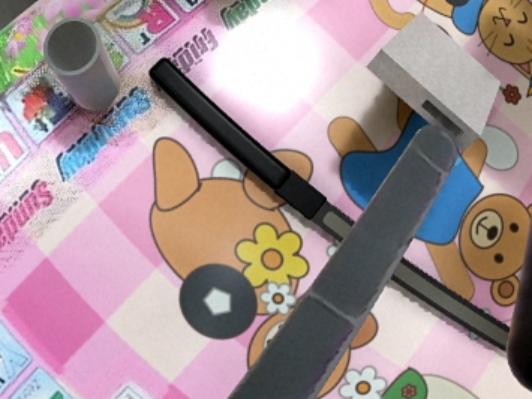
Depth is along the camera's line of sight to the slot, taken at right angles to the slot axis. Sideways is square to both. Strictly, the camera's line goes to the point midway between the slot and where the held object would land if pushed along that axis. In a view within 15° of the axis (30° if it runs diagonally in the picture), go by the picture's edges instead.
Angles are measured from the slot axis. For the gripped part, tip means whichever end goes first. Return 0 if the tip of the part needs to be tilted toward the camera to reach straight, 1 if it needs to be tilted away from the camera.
1
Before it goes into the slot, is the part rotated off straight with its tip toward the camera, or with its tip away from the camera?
It's rotated with its tip toward the camera.
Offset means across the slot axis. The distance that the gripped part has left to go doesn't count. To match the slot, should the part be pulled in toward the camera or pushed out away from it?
Pulled in
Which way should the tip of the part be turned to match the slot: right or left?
Left
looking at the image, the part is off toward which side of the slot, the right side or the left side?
the right side
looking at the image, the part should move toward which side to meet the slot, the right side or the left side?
the left side
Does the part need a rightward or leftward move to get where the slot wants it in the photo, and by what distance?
Leftward, 3.5 mm
